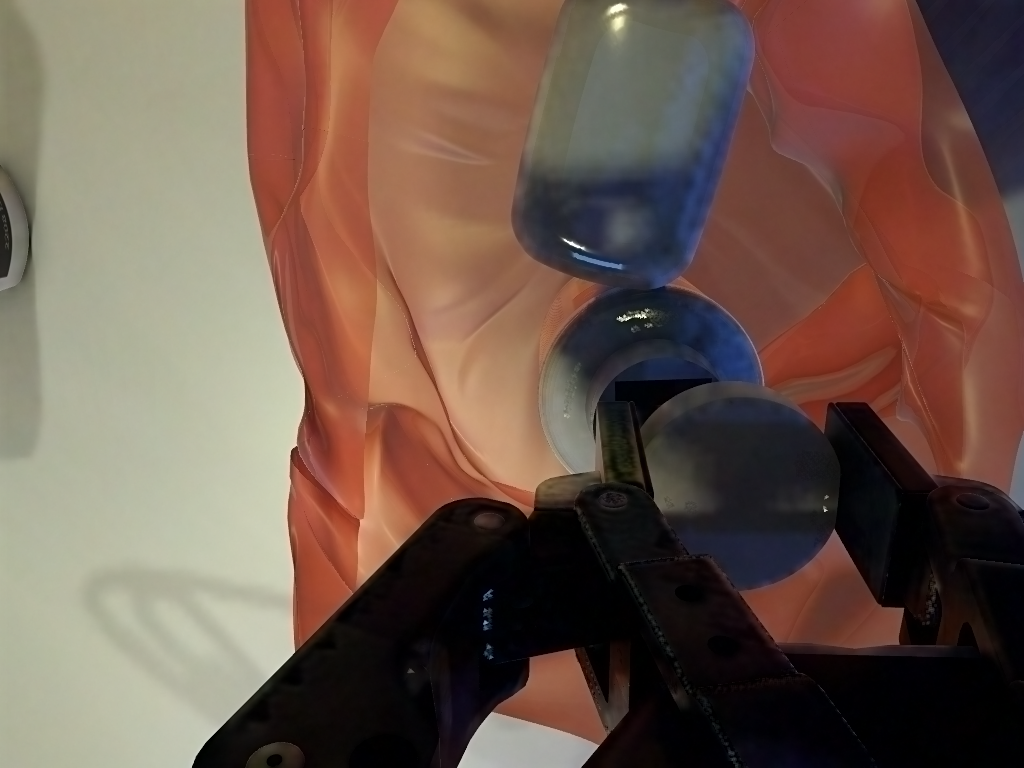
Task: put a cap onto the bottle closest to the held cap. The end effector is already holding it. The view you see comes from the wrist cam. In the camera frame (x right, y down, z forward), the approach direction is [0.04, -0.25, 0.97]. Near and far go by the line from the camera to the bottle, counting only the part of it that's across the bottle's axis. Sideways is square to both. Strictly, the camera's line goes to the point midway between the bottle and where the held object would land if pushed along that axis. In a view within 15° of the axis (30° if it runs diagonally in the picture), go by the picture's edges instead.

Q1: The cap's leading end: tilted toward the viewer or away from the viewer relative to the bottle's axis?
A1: Toward
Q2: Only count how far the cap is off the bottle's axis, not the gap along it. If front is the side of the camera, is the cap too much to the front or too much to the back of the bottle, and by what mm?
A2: Too much to the back, 8.3 mm.
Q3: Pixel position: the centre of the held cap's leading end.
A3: (725, 476)
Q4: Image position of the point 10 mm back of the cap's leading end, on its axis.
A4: (735, 496)
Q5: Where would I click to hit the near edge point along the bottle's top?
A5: (630, 365)
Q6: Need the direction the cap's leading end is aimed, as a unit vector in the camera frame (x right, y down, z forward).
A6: [0.05, -0.28, 0.96]
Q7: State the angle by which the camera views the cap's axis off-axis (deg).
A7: 25
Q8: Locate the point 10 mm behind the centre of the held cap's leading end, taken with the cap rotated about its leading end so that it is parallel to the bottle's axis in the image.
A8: (736, 494)
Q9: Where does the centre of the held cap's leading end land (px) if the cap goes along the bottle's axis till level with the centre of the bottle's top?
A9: (706, 444)
